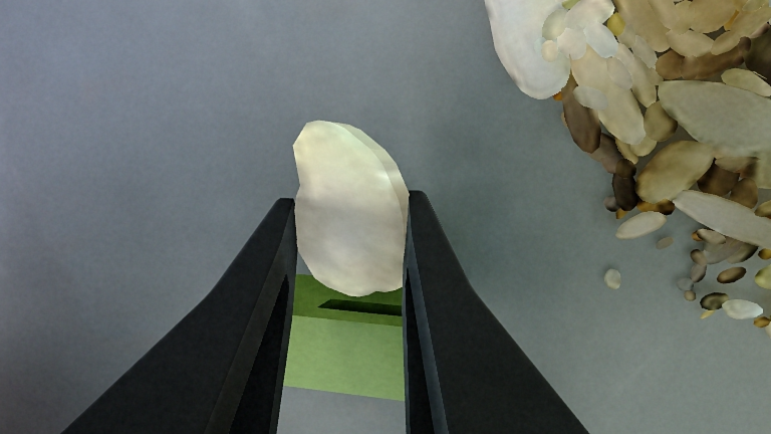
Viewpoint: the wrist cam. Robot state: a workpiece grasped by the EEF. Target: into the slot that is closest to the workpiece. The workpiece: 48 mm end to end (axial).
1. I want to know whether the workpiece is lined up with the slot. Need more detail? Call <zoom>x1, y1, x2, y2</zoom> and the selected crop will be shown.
<zoom>210, 70, 570, 430</zoom>
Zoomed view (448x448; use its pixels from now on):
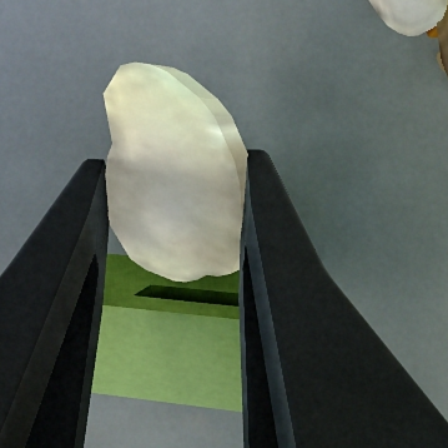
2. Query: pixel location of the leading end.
(189, 279)
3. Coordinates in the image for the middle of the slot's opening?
(200, 296)
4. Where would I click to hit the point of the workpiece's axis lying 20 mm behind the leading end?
(177, 202)
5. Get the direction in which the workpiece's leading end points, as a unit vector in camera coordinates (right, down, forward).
[0.07, 0.72, 0.69]
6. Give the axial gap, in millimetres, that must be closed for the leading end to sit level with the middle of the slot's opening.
9.0 mm
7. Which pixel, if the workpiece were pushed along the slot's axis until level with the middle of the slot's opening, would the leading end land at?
(193, 309)
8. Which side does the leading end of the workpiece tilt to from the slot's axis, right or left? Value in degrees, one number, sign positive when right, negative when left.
0
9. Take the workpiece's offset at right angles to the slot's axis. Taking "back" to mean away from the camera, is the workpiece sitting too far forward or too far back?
too far forward
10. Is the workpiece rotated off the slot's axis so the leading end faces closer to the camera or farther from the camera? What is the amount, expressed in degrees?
1° farther
